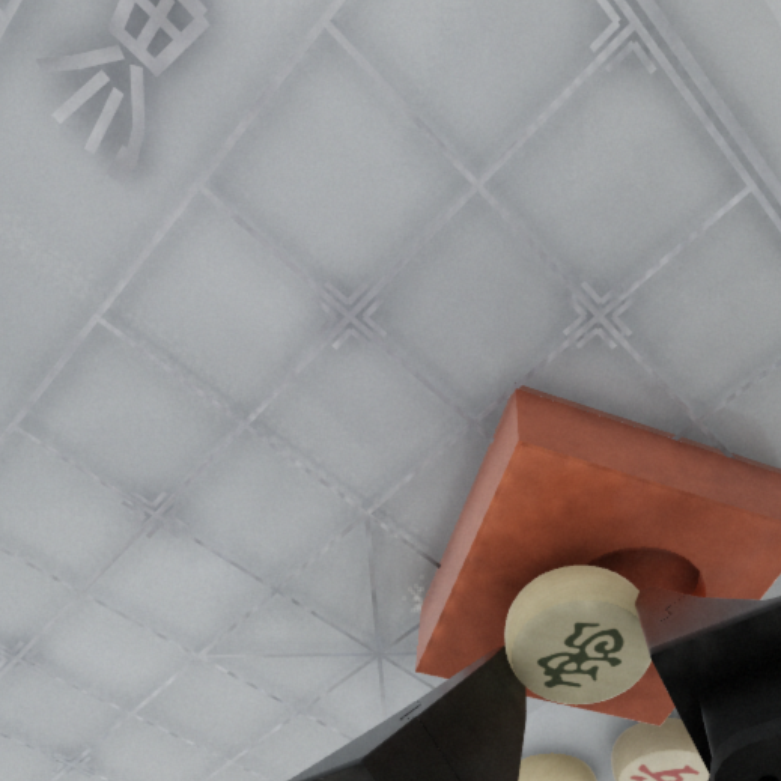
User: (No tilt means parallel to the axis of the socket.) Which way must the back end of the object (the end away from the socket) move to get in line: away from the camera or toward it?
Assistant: Away from the camera
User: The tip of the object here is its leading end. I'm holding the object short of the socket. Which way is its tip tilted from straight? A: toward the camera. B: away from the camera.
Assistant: B
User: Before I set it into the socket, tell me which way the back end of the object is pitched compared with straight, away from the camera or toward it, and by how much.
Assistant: Toward the camera by 5°
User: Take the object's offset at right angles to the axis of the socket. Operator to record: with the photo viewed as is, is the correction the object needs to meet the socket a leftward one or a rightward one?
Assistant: Rightward
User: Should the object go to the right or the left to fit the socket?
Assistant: It should go to the right.
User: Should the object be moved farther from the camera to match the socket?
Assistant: Yes
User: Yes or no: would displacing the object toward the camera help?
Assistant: No
